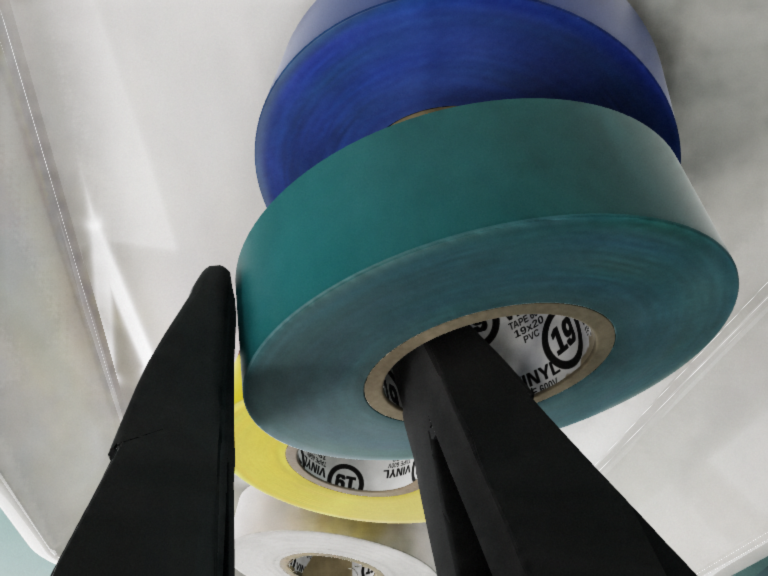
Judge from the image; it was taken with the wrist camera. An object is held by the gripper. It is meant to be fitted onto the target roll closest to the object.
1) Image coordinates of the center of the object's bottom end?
(460, 270)
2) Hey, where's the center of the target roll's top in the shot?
(458, 194)
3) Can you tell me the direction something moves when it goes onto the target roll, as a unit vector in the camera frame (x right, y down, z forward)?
[0.12, -0.76, 0.63]
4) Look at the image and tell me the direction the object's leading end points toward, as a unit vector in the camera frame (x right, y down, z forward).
[-0.17, -0.83, 0.53]
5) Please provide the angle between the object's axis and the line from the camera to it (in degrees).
58°
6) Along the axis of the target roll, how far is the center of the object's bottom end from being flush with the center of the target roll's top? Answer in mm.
18.9 mm
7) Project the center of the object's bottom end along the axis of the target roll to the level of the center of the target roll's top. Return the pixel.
(465, 192)
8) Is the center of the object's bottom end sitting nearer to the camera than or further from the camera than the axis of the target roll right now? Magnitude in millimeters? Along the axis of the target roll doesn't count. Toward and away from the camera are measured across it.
Nearer, 0.7 mm
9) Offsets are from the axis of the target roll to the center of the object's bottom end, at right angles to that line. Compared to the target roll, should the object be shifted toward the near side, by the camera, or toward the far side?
Toward the far side, 0.7 mm.
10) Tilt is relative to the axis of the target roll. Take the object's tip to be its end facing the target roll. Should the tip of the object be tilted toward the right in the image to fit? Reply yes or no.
yes
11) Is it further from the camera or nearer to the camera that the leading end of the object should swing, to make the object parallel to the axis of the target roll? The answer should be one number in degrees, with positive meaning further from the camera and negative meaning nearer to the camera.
8
